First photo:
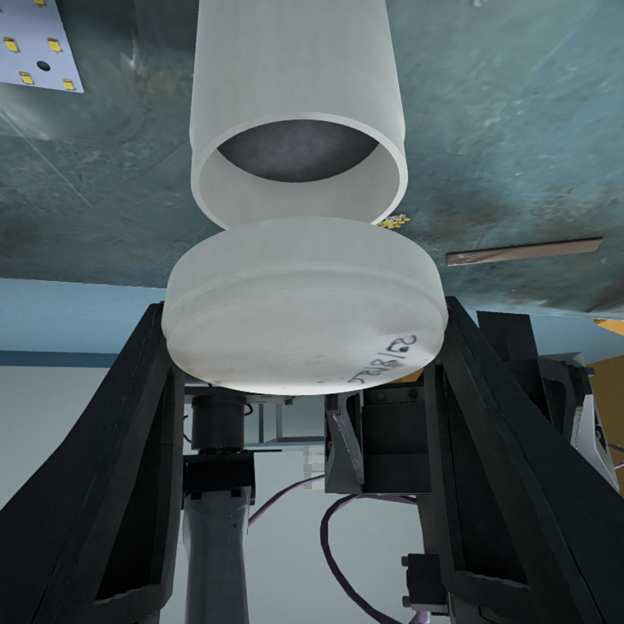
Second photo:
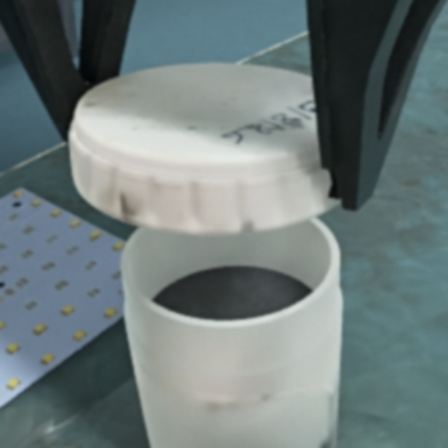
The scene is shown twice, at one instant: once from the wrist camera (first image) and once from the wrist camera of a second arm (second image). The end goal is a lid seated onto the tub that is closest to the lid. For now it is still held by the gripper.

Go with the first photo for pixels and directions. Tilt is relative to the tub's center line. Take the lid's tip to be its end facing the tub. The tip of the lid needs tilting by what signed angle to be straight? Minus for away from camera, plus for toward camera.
+6°
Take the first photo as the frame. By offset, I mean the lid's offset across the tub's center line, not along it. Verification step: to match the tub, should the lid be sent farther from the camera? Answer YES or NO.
NO
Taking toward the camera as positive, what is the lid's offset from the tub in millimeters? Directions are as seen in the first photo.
-4.6 mm
